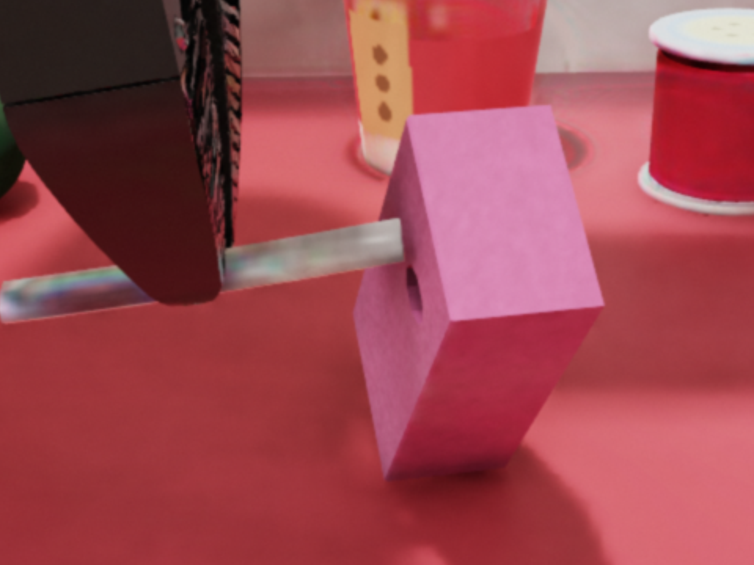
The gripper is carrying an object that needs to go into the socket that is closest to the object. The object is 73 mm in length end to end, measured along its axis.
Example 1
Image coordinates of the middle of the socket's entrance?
(414, 294)
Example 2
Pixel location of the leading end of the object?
(402, 239)
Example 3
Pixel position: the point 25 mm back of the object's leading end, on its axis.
(261, 261)
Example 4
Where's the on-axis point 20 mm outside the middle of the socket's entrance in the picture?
(301, 305)
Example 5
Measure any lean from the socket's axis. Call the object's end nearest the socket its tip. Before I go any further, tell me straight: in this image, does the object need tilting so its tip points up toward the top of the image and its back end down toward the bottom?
No
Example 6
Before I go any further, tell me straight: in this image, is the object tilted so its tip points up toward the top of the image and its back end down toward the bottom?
Yes
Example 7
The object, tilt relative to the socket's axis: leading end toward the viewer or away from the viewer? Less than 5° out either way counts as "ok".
toward
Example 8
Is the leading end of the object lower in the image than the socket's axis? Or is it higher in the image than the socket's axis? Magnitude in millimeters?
9.7 mm higher
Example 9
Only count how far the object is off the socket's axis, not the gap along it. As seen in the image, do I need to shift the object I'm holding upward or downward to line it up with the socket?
downward
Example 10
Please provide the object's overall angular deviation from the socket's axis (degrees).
18
